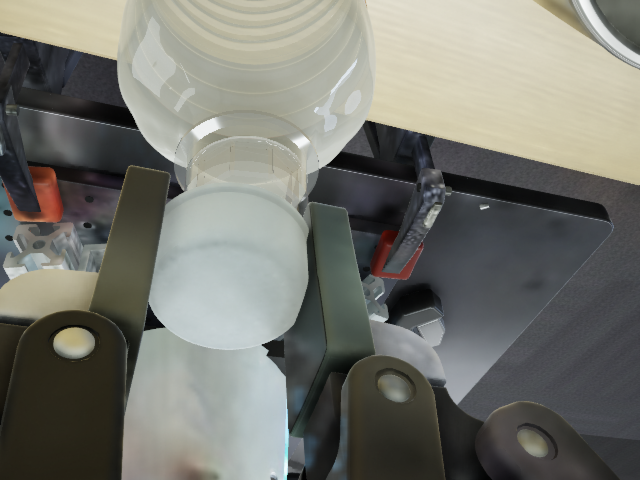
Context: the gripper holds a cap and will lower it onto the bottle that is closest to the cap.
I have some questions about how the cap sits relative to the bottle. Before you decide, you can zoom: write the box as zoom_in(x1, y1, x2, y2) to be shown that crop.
zoom_in(80, 0, 430, 350)
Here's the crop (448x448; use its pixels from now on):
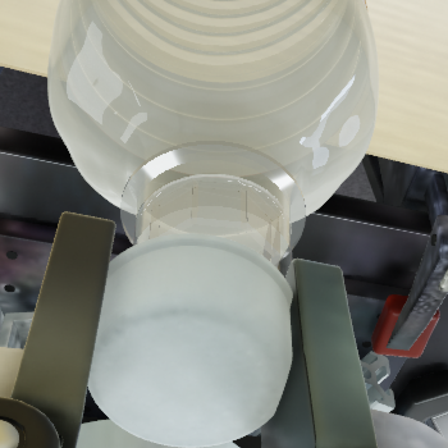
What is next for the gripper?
Swing the cap's rear end 11.4° away from the camera, pivoting on its leading end. Shift the cap 2.6 mm right and 6.8 mm away from the camera. Then push it straight on.
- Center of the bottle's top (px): [212, 266]
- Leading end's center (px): [193, 320]
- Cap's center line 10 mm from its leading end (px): [190, 368]
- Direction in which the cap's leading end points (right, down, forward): [-0.07, -0.61, 0.79]
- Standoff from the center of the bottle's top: 16.9 mm
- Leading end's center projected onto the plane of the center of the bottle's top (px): [196, 234]
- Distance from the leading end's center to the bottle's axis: 7.3 mm
